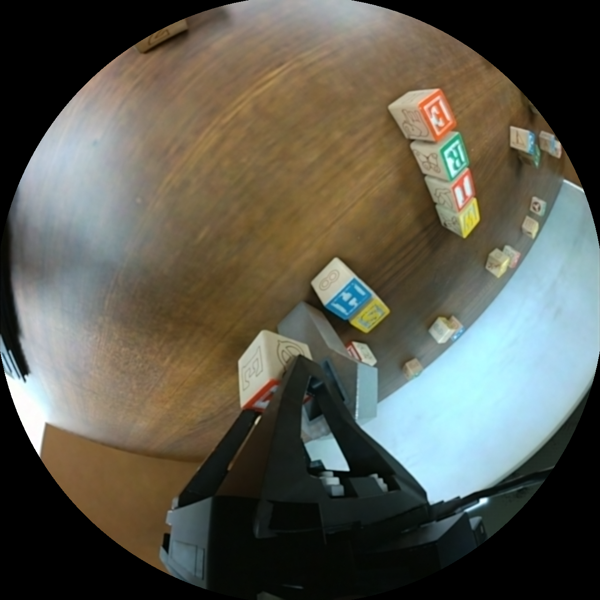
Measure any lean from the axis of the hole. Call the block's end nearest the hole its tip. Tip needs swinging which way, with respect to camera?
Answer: Away from the camera.

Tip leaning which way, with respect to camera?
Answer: Toward the camera.

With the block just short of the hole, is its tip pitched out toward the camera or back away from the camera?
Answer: Out toward the camera

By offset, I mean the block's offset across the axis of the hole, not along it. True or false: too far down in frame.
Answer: False

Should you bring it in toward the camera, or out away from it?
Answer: Out away from it
